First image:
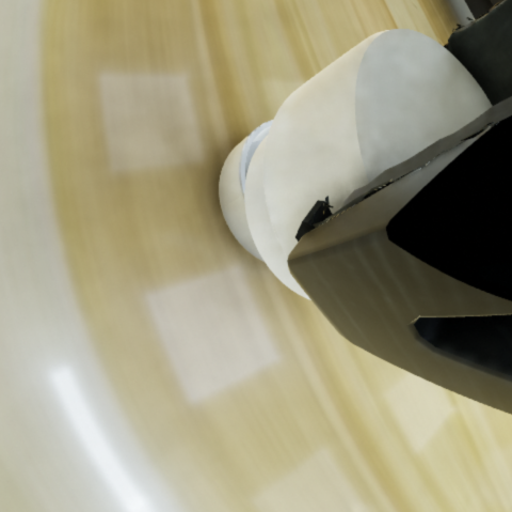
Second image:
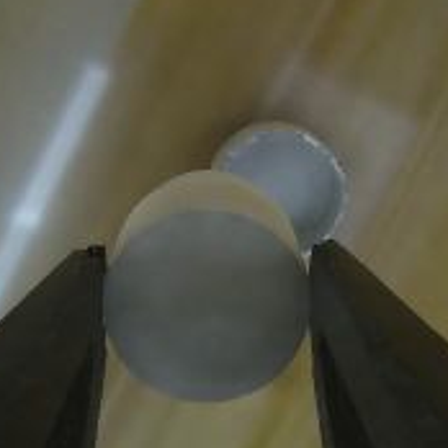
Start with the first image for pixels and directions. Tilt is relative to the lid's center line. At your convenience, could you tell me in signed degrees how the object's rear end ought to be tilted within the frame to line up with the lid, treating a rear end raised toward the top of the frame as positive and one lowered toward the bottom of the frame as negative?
+4°

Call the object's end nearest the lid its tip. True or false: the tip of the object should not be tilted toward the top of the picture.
True

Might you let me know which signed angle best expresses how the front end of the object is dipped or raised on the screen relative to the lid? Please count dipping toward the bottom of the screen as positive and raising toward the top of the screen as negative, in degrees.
-4°

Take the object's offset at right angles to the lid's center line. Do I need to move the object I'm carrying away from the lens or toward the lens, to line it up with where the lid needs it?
I need to move it away from the lens.

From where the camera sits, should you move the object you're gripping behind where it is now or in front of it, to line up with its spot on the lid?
Behind

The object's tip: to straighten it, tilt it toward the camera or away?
Toward, by 3°.

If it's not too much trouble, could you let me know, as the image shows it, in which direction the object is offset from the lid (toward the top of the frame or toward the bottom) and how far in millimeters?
Toward the bottom of the frame, 6 mm
